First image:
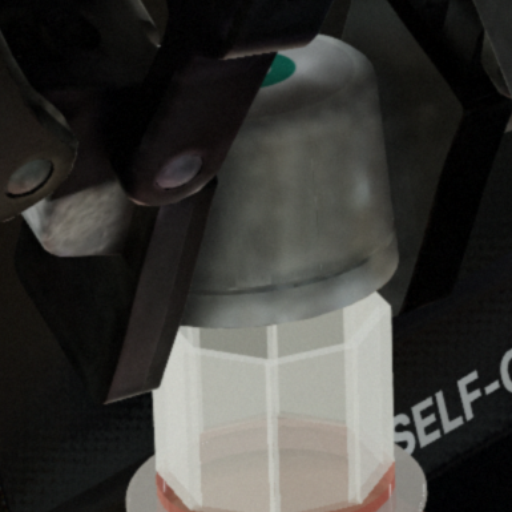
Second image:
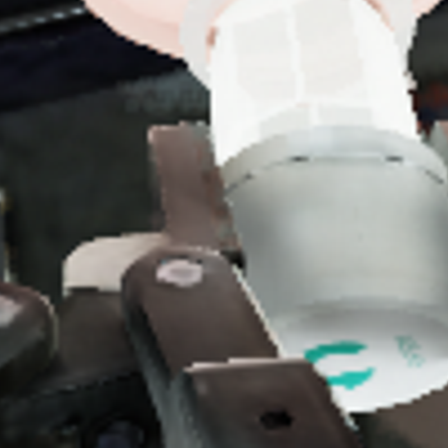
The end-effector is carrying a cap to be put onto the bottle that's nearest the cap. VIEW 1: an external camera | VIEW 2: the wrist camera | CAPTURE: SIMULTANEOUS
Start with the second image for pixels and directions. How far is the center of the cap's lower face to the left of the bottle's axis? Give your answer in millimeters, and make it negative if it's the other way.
-0.4
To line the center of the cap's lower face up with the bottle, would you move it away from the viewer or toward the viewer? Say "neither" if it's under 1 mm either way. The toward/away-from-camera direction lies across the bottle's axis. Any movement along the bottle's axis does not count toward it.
Toward
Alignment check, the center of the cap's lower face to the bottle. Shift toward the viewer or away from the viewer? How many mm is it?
Toward, 2.1 mm
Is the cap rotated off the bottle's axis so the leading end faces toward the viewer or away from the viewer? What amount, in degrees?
Toward, 4 degrees
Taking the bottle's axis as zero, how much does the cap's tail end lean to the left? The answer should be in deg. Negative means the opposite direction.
0
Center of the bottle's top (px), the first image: (271, 308)
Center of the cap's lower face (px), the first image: (254, 274)
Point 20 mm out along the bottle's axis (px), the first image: (262, 141)
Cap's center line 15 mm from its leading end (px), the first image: (240, 146)
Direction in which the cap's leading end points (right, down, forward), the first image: [0.09, 0.91, 0.41]
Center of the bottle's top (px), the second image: (315, 160)
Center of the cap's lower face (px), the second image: (324, 192)
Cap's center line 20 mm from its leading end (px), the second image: (347, 337)
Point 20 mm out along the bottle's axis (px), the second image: (337, 295)
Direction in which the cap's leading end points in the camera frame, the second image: [-0.03, -0.74, 0.67]
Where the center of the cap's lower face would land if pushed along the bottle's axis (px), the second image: (320, 169)
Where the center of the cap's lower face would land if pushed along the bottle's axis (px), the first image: (255, 303)
